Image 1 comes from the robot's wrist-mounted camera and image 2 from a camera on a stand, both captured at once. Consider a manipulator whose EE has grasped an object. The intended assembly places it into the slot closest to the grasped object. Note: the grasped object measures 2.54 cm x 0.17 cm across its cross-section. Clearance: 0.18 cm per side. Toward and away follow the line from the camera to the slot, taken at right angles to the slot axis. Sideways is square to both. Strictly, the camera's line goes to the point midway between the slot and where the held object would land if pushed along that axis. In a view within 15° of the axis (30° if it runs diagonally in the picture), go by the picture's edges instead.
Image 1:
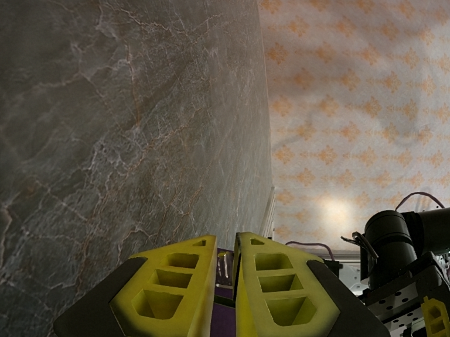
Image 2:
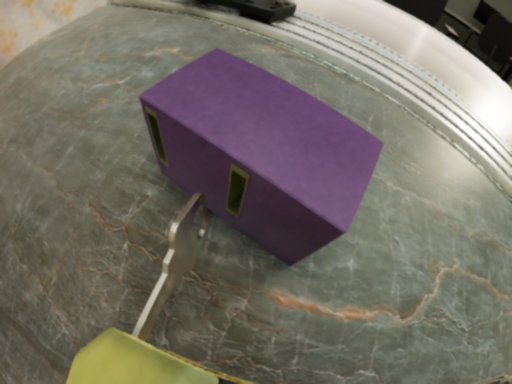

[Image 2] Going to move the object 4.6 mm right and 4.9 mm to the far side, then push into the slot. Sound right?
No. Tilt the object's rear end 10.8° left and 15.7° to the far side, pivoting on its leading end. Roll it 10.5° clockwise, as seen from its rear end. Then make that move, and guide it straight in.
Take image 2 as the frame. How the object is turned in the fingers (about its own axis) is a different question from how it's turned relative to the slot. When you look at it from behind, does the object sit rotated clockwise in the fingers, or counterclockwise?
clockwise
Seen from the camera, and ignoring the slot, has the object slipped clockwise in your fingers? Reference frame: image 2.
Yes
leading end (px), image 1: (228, 288)
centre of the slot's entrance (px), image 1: (219, 300)
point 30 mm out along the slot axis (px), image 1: (212, 272)
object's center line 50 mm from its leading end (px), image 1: (227, 254)
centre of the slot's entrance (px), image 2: (235, 195)
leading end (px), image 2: (205, 209)
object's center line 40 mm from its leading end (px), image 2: (144, 327)
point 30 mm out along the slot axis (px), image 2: (179, 262)
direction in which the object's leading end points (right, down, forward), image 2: [0.29, -0.70, 0.65]
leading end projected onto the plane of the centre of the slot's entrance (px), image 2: (229, 182)
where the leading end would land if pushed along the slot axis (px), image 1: (230, 298)
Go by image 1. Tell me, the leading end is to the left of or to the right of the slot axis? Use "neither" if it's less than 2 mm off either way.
right
